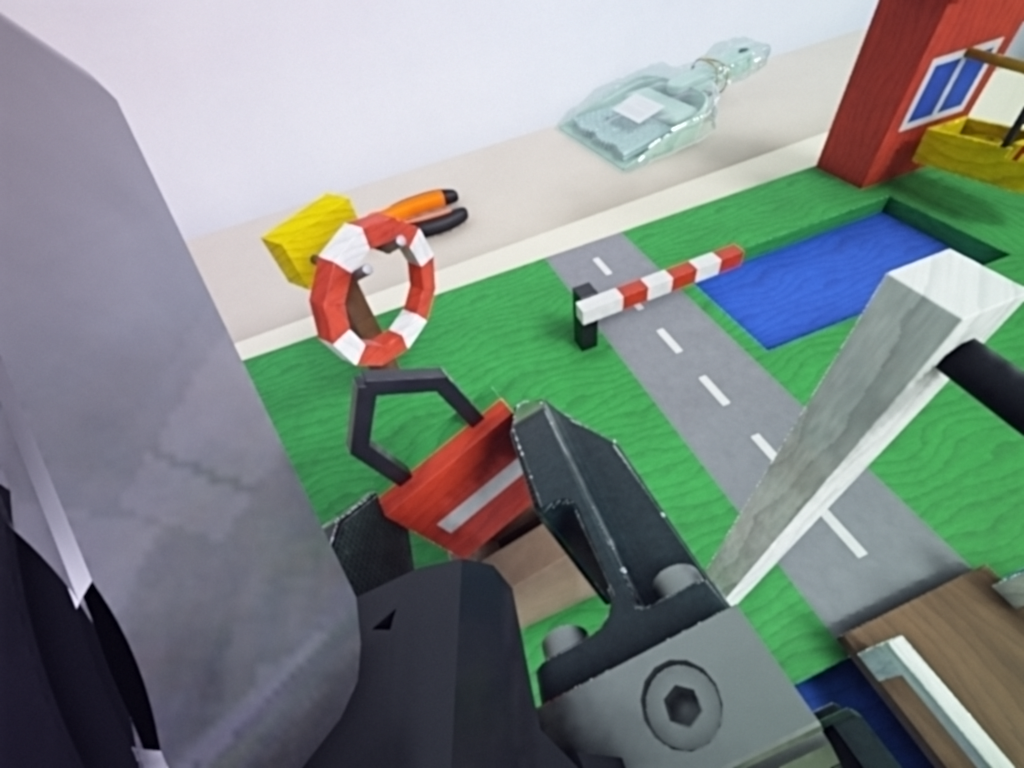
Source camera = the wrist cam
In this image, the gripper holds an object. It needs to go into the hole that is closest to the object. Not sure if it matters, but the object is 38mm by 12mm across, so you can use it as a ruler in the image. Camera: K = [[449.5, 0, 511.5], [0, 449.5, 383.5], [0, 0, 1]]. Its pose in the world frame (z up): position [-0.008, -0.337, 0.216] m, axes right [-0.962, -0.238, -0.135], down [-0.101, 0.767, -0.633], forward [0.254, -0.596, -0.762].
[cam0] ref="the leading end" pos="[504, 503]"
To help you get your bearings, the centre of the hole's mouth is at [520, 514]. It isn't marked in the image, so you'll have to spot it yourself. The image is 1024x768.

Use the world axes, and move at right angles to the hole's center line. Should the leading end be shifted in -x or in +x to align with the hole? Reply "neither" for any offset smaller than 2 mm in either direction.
neither

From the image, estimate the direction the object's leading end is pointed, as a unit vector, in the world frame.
[-0.26, -0.11, -0.96]

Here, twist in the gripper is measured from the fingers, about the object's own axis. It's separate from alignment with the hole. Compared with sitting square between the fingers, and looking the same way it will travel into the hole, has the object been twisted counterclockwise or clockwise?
counterclockwise

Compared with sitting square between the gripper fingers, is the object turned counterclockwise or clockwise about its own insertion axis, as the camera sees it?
Counterclockwise

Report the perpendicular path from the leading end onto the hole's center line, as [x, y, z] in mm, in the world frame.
[0.8, -0.1, -0.2]

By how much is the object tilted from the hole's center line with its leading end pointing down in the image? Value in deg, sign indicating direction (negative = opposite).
5

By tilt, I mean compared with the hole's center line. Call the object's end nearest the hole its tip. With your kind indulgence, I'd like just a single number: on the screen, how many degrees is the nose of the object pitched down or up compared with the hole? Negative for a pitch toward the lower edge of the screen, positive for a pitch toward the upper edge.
-5°

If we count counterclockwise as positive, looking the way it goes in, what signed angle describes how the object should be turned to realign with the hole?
-11°

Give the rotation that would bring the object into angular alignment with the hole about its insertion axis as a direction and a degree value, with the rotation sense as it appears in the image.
clockwise 11 deg

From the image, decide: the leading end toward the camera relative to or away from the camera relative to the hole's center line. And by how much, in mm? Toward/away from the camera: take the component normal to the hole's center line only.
0.8 mm toward

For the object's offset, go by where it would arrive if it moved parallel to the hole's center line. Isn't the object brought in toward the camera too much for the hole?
Yes

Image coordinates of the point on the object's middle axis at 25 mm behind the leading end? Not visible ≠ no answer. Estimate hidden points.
[465, 469]

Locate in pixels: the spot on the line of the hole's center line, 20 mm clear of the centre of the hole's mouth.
[490, 496]

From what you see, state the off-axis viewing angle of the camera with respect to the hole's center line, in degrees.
30

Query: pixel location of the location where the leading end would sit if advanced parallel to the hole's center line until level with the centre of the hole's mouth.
[522, 514]

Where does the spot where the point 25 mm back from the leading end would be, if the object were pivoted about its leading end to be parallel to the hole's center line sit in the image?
[460, 476]

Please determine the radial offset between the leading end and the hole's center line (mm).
0.8
